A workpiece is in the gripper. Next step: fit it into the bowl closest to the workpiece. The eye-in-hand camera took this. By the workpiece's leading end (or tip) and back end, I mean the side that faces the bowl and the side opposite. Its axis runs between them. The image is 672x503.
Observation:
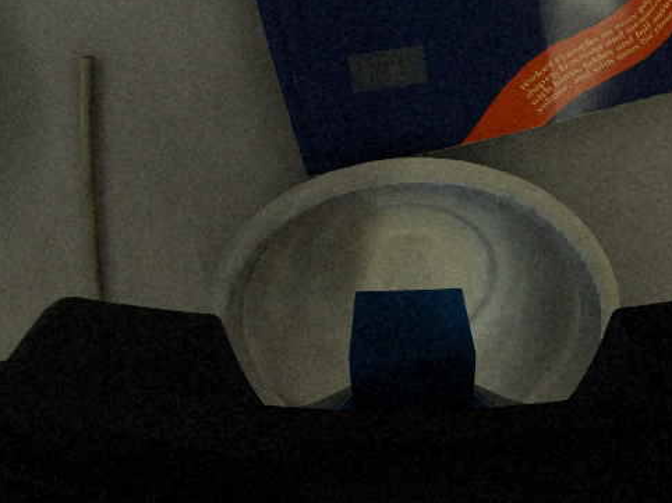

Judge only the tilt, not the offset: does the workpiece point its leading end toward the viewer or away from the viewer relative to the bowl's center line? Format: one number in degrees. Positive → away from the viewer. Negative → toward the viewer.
-1
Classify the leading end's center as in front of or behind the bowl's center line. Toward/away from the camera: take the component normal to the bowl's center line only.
In front
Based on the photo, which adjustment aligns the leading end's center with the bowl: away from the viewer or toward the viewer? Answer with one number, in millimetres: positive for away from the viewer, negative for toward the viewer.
+18.8
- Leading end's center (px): (410, 369)
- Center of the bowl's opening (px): (414, 353)
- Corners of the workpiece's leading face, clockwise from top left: (355, 290), (462, 286), (456, 431), (366, 434)
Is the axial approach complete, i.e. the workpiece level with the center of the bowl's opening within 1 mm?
No
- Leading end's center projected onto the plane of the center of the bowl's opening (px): (407, 313)
